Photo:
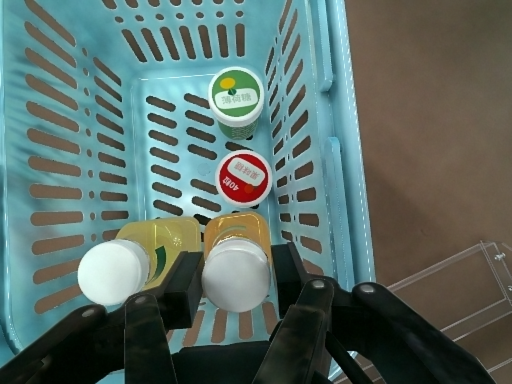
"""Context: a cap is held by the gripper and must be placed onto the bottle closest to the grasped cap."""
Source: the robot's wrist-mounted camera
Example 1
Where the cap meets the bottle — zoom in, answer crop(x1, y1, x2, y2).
crop(170, 200, 300, 330)
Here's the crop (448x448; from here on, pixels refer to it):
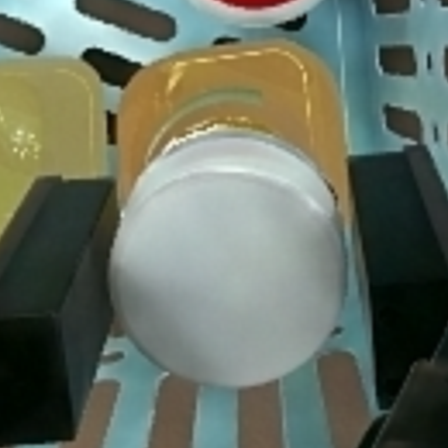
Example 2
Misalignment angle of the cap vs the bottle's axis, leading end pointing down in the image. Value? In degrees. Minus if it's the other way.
-14
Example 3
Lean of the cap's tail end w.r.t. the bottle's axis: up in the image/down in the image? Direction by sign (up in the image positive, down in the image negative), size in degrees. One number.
-14
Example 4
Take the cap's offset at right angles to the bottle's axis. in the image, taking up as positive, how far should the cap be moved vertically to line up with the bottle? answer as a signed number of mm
+1.8 mm
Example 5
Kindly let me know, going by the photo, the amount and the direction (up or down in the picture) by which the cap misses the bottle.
Down, 1.8 mm
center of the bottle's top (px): (226, 215)
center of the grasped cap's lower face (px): (233, 234)
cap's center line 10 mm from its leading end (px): (230, 261)
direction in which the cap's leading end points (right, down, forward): [-0.02, -0.17, 0.98]
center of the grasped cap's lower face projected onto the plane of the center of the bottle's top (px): (234, 225)
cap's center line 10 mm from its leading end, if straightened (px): (232, 247)
